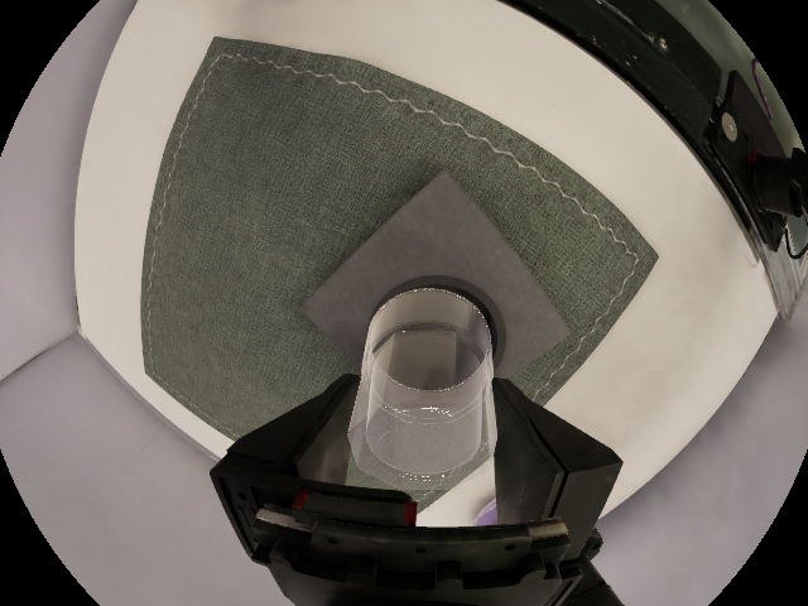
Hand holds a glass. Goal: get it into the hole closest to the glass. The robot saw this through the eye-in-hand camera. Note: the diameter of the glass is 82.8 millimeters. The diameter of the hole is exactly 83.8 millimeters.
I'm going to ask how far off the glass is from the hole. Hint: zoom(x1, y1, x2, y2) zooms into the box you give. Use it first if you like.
zoom(300, 180, 610, 490)
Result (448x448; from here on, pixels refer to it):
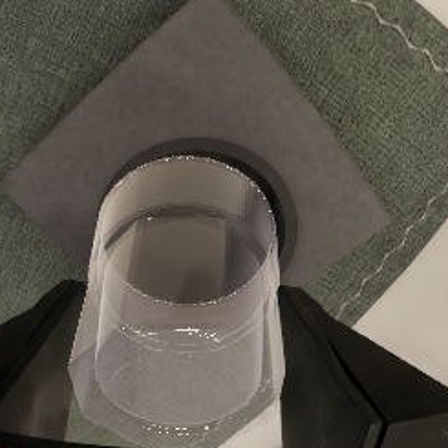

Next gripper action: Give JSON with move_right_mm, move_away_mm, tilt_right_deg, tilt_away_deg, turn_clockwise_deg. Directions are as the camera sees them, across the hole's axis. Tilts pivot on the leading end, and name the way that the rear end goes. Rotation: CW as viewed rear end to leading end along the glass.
{"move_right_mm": 4.9, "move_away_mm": 0.2, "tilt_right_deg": -1, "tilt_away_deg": -4, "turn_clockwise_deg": 0}
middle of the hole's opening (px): (196, 236)
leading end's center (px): (186, 239)
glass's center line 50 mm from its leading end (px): (181, 312)
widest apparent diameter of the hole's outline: 177 px
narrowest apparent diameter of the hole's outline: 156 px
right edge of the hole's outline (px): (284, 240)
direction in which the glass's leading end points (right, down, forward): [0.10, -0.41, 0.91]
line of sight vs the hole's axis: 28°
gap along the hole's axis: 3 mm
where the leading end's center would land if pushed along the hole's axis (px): (186, 235)
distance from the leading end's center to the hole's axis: 5 mm
